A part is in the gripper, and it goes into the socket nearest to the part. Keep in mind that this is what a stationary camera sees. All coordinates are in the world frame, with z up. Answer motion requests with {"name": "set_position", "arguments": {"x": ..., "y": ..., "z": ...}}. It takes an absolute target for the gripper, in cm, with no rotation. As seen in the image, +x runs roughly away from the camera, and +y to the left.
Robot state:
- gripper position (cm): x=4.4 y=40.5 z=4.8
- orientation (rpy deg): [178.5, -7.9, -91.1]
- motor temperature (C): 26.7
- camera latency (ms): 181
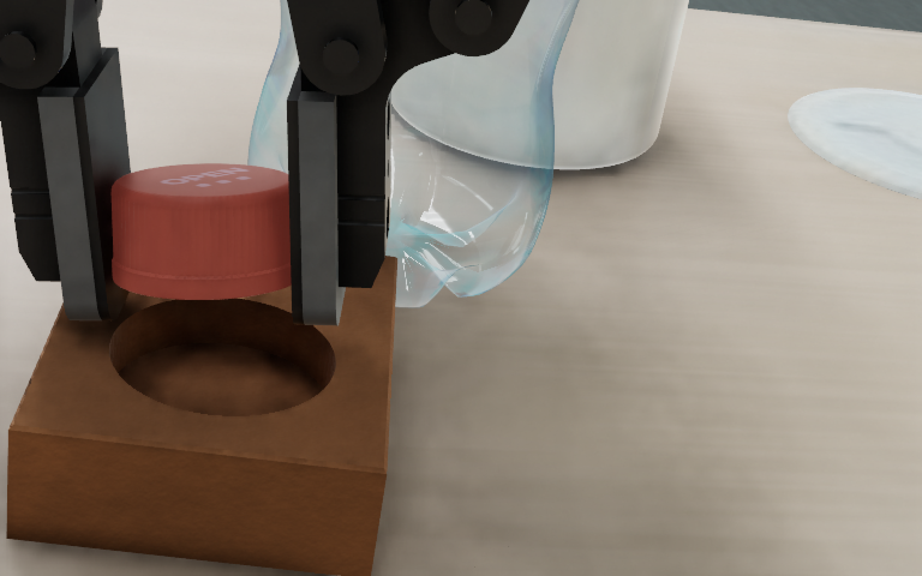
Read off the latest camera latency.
181 ms
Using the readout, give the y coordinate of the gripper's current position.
40.5
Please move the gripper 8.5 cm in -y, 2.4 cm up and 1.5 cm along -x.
{"name": "set_position", "arguments": {"x": 2.9, "y": 32.0, "z": 7.2}}
